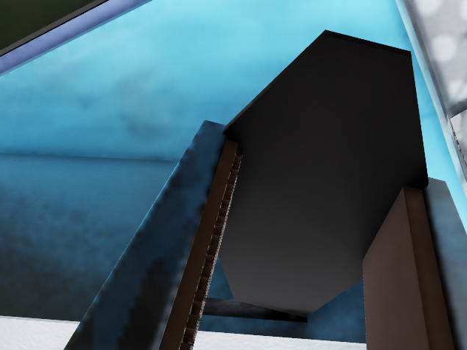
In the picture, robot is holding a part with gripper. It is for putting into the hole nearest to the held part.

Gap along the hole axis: 2.9 mm
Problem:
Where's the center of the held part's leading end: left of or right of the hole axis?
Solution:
Right
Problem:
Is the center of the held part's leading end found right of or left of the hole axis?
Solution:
Right
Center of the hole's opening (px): (229, 307)
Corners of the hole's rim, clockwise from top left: (155, 293), (308, 304), (308, 322), (149, 310)
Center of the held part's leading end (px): (270, 305)
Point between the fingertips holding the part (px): (307, 208)
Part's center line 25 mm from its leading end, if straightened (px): (272, 212)
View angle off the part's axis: 36 degrees
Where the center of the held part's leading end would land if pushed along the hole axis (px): (270, 315)
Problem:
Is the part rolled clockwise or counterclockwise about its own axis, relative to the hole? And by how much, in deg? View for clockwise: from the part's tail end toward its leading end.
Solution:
2 degrees clockwise
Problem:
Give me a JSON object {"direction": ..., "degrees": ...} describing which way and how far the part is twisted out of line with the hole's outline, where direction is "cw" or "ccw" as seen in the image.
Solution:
{"direction": "cw", "degrees": 2}
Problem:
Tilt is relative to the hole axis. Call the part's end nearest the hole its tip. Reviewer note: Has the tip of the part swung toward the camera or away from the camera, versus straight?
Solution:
The tip has swung 12° away from the camera.
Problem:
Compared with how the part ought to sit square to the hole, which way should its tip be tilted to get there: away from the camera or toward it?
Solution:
Toward it
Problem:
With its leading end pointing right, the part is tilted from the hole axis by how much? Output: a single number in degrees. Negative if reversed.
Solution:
-11
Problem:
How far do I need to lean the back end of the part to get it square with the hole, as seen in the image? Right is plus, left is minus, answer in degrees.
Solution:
-11°
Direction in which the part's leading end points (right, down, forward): [-0.18, 0.68, 0.72]
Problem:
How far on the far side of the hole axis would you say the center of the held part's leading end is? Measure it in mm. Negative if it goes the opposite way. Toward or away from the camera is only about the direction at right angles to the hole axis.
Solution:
-2.5
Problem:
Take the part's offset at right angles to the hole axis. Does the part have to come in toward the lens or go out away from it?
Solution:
out
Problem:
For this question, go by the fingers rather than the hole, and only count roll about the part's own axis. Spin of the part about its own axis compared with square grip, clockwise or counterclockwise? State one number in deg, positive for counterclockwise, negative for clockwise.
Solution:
0
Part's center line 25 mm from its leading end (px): (298, 231)
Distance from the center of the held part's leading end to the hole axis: 9.5 mm
